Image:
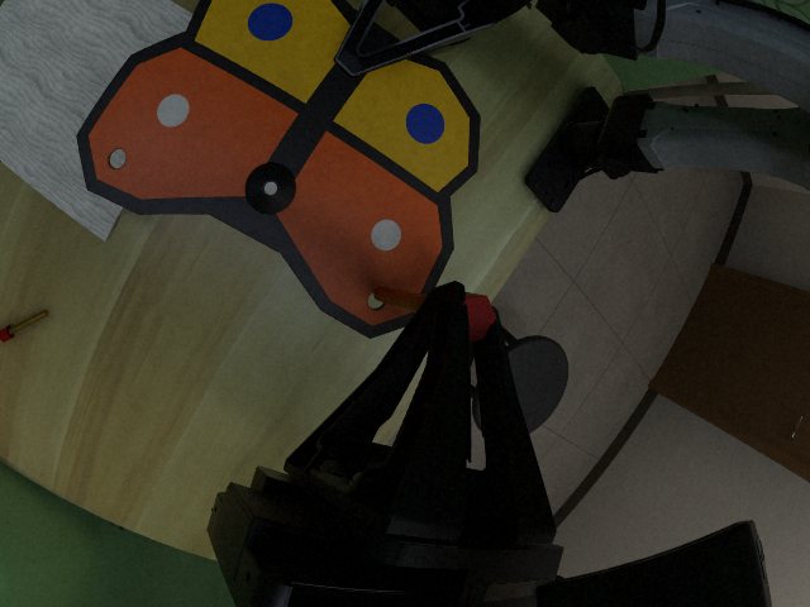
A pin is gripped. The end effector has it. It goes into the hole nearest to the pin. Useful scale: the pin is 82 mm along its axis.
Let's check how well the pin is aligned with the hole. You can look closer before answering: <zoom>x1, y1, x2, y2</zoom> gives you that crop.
<zoom>310, 210, 440, 340</zoom>
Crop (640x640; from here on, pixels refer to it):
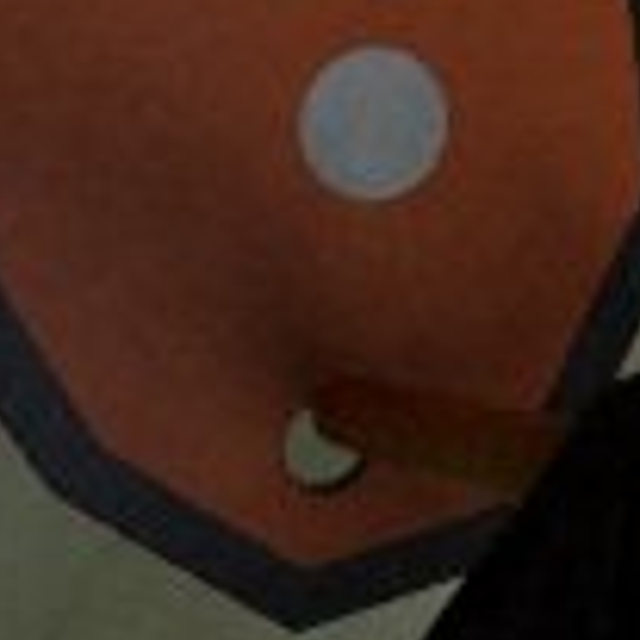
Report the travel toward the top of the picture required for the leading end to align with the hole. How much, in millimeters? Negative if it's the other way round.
-5
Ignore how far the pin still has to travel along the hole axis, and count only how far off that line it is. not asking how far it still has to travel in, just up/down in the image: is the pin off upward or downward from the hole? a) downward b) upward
b
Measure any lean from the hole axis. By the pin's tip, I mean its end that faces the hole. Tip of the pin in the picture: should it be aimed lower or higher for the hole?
higher
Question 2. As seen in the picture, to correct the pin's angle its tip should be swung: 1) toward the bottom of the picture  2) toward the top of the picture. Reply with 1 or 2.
2
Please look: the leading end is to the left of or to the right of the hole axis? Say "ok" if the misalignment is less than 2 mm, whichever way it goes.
ok
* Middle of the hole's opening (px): (326, 447)
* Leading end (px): (341, 409)
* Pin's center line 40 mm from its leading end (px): (521, 457)
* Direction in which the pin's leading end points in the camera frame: [-0.44, -0.13, 0.89]
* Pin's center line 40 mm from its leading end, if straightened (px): (480, 527)
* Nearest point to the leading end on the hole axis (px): (336, 456)
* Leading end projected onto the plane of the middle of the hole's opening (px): (331, 400)
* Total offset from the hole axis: 5 mm
